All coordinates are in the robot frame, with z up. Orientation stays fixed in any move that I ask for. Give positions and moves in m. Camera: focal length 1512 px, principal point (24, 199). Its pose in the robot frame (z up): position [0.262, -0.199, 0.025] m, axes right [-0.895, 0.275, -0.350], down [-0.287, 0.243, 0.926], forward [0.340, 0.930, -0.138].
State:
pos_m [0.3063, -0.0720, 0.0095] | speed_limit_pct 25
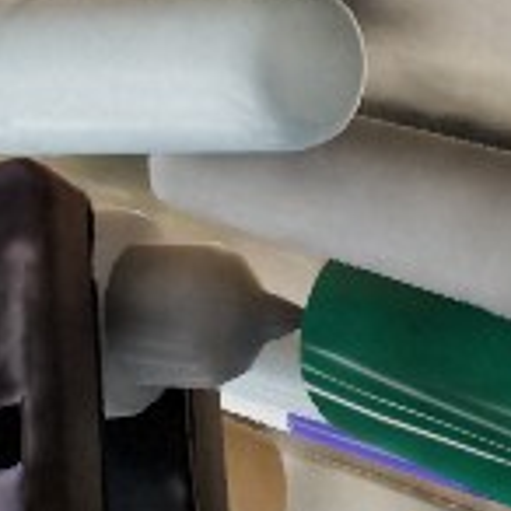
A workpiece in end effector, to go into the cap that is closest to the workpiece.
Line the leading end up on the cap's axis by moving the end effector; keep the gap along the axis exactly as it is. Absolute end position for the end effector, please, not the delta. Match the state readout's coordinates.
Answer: [0.3064, -0.0722, 0.0095]
